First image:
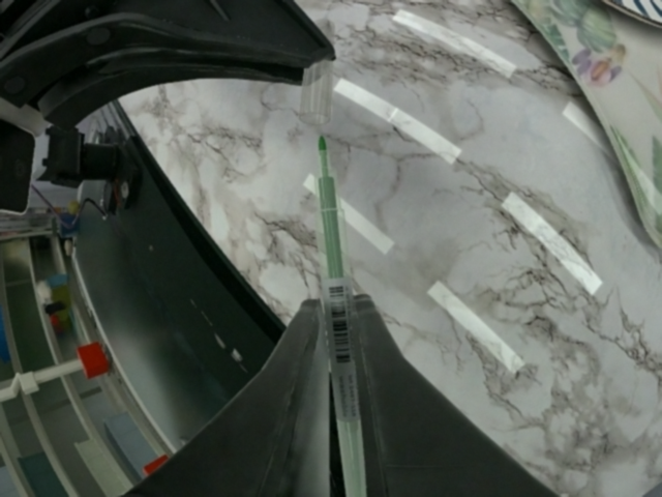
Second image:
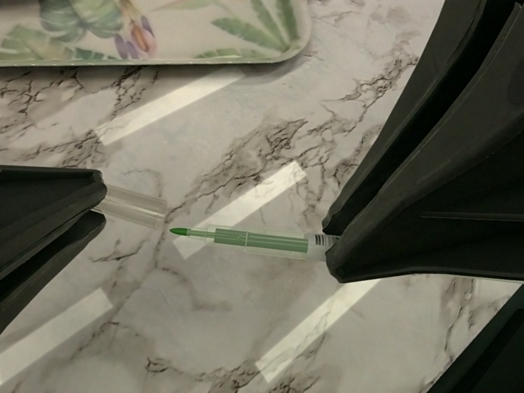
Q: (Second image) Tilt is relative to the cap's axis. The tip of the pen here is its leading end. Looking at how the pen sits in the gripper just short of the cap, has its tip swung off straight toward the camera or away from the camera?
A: Its tip has swung 2° toward the camera.
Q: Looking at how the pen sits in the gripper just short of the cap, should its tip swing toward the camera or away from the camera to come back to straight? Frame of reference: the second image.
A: Its tip should swing 2° away from the camera.
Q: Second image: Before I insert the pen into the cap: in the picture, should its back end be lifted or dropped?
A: Dropped
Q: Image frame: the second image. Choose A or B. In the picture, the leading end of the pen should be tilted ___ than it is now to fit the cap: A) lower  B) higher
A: B
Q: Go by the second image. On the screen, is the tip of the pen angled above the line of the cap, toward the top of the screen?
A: No
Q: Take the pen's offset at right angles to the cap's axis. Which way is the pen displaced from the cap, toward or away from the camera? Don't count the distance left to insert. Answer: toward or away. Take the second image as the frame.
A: away
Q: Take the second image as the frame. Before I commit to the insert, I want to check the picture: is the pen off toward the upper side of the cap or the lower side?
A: It's off toward the lower side in the picture.
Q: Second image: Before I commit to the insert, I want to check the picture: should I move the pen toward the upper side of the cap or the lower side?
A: Move it toward the upper side in the picture.
